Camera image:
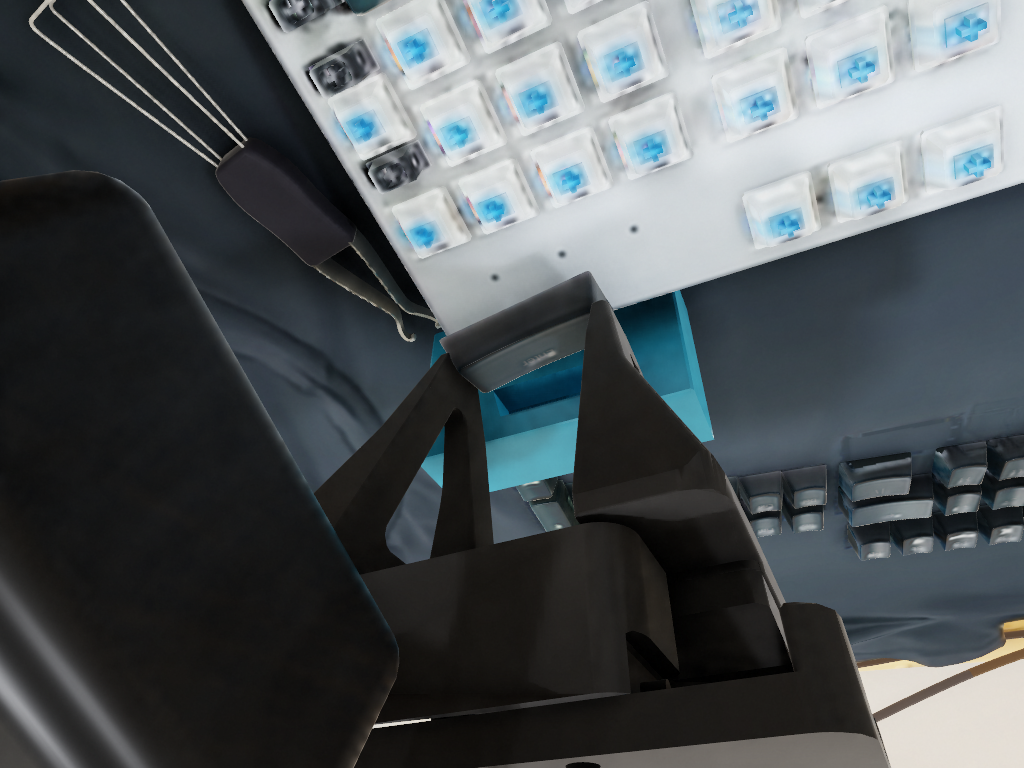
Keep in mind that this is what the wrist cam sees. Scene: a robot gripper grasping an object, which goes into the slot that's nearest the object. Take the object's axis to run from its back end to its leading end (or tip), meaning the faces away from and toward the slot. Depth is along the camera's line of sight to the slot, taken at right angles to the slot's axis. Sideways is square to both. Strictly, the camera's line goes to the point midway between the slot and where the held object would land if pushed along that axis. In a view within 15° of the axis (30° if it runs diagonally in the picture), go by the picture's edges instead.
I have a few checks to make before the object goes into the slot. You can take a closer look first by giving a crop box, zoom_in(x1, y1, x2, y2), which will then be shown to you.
zoom_in(420, 230, 780, 590)
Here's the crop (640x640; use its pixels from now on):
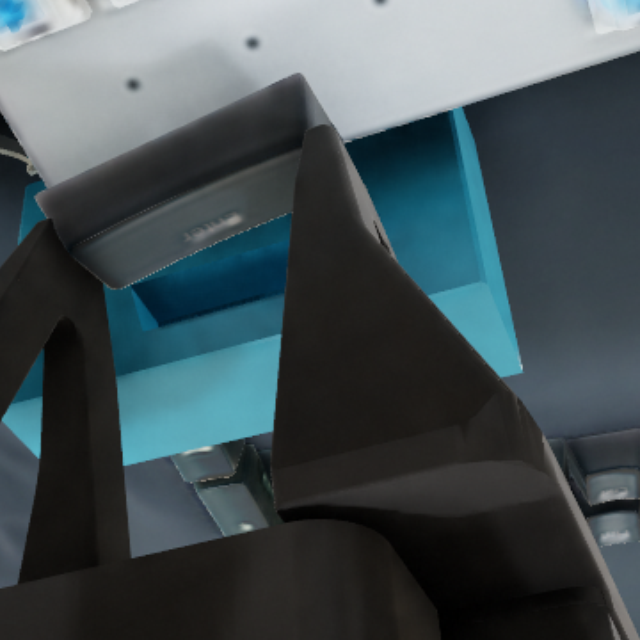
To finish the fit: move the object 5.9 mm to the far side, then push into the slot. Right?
No. Swing the object's back end 5 degrees right and 10 degrees to the far side, pivoting on its leading end. Turn it 7 degrees clockwise, as seen from its back end. Then make that move, and push it straight in.
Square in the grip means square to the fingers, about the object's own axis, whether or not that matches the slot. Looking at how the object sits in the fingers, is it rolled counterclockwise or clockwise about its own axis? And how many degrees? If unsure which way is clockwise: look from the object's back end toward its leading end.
7 degrees counterclockwise
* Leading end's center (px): [221, 224]
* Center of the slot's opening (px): [250, 276]
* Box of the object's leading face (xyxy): [95, 151, 345, 293]
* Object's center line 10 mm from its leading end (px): [192, 190]
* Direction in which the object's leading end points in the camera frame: [0.44, 0.45, 0.78]
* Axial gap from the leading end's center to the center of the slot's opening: 18.0 mm
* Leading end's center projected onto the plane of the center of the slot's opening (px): [266, 297]
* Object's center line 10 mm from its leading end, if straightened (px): [193, 179]
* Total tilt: 11 degrees
